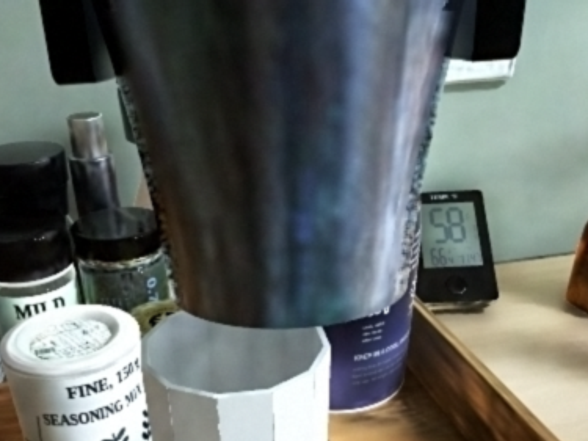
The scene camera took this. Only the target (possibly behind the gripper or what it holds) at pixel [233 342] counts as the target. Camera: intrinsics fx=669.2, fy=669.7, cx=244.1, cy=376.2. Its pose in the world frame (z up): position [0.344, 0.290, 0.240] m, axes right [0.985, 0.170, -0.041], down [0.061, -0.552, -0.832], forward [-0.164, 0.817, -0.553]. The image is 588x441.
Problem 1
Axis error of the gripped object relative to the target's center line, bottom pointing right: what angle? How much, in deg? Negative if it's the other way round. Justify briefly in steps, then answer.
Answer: Bottom at (287, 283)
30 mm back along its center line: (282, 127)
If it were straight, that would be at (286, 130)
The difference has a component of 3.0 px left
At about 5.55 px/mm, that's 3.0 / 5.55 = 0.5 mm
Its back end leans asin(0.5 / 30) = 1° that way, so its bottom points right
Final answer: 1
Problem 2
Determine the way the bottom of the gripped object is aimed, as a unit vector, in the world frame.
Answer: [0.04, -0.11, -0.99]
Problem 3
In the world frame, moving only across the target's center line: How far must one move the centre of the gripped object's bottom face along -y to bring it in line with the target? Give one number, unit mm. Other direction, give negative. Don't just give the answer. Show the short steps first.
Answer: Move right ≈ -11.7 mm, along [0.99, 0.17, 0.00]
Move farther from the camera ≈ 2.3 mm, along [-0.17, 0.99, 0.00]
y: -11.7 × 0.17 + 2.3 × 0.99 = 0.3 mm
Final answer: -0.3
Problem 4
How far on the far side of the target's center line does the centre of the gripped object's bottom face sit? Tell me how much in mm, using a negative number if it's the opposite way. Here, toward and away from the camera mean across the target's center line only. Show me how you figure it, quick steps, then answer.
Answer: Bottom at (287, 283), target at (233, 342)
Gap along the axis ≈ 14.9 mm
Pushed straight on, it lands at (287, 346)
Its miss has a component of 5.5 px closer to the camera
Scale that way ≈ 2.37 px/mm
Offset = 5.5 / 2.37 = 2.3 mm
Final answer: -2.3
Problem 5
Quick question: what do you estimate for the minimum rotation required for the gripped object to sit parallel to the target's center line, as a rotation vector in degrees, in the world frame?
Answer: [6, 2, 0]
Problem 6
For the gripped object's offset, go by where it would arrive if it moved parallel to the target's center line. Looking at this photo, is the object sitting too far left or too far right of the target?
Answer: It's sitting too far right.
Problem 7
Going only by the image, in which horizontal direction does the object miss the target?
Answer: Rightward
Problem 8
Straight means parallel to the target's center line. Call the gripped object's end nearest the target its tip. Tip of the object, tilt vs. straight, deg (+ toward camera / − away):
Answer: 6°
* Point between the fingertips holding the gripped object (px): (282, 103)
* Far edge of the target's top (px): (235, 299)
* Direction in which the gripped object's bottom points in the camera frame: [0.06, 0.89, 0.46]
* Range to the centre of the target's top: 14.6 cm
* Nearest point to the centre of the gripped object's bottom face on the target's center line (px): (230, 280)
